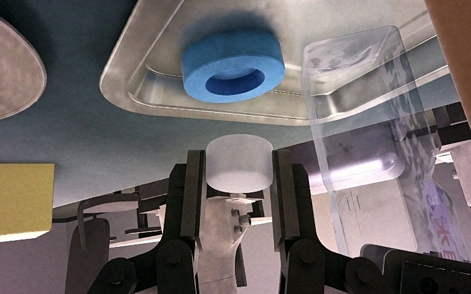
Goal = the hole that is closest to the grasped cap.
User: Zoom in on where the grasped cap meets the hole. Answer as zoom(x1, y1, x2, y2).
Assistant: zoom(140, 20, 340, 220)
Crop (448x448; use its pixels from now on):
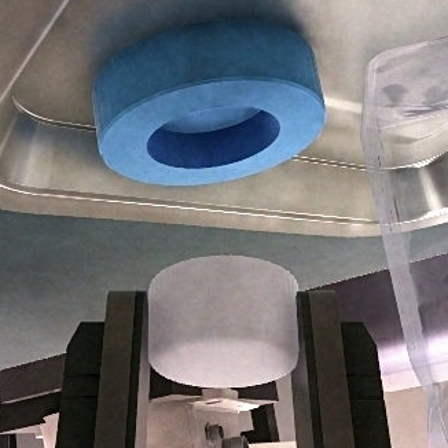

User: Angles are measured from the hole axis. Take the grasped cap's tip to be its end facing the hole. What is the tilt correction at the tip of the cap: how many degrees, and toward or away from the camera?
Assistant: 12.0° toward the camera

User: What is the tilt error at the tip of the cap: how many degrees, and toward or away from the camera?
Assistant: 12.0° away from the camera

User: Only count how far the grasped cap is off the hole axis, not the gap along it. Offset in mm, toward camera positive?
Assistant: 12 mm

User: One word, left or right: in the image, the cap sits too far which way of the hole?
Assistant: left

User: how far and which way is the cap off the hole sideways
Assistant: 3 mm left
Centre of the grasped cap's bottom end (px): (223, 289)
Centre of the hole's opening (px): (213, 139)
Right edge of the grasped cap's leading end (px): (298, 286)
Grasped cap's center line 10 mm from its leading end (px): (224, 336)
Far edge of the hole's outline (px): (217, 166)
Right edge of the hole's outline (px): (280, 128)
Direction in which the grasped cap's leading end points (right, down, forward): [-0.01, -0.90, 0.44]
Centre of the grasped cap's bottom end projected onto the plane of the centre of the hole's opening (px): (195, 117)
